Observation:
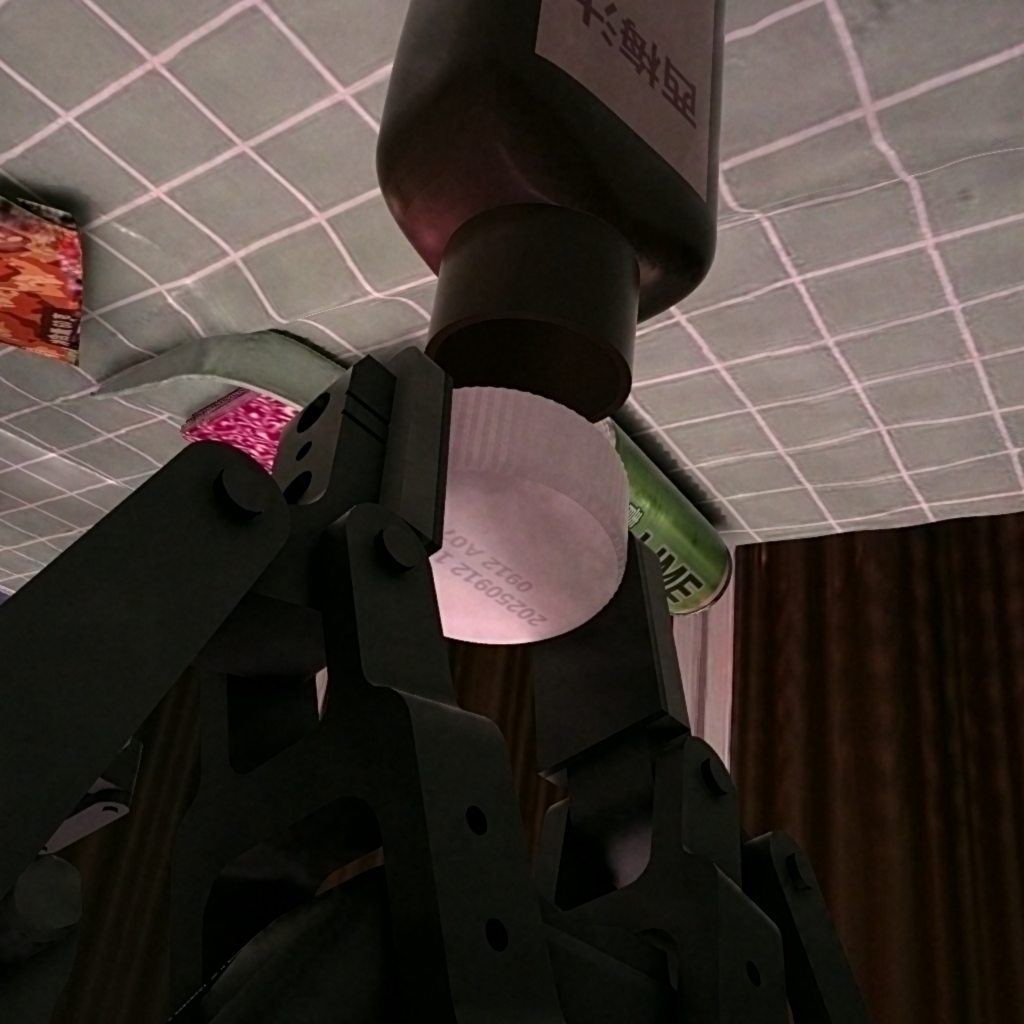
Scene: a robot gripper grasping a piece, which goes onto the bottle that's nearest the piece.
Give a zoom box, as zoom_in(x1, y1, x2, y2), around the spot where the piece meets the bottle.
zoom_in(280, 240, 700, 660)
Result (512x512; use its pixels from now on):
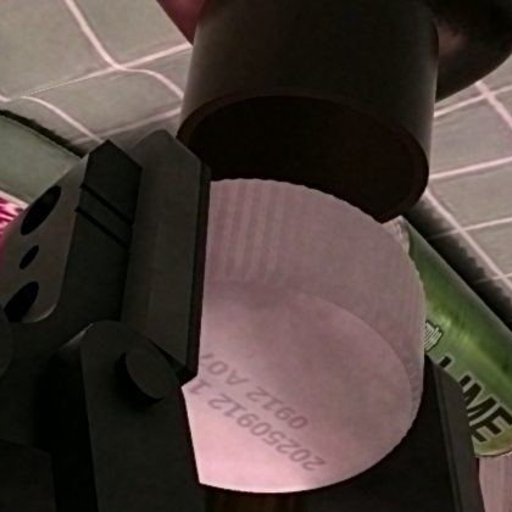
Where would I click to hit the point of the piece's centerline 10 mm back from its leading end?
(253, 361)
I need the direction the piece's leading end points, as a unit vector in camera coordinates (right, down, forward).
[0.09, -0.73, 0.68]
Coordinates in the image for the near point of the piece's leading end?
(277, 178)
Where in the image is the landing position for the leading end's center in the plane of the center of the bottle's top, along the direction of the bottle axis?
(281, 165)
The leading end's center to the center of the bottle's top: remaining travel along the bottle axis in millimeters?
21.0 mm
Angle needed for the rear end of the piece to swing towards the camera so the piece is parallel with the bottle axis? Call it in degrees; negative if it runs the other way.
-17
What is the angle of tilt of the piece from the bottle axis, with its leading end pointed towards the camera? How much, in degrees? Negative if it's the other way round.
-17
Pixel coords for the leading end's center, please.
(261, 303)
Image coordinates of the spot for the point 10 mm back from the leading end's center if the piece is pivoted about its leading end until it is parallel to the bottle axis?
(251, 374)
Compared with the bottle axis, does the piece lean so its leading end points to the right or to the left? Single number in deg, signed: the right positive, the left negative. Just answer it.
0
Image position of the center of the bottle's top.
(300, 167)
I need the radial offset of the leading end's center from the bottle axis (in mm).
2.6
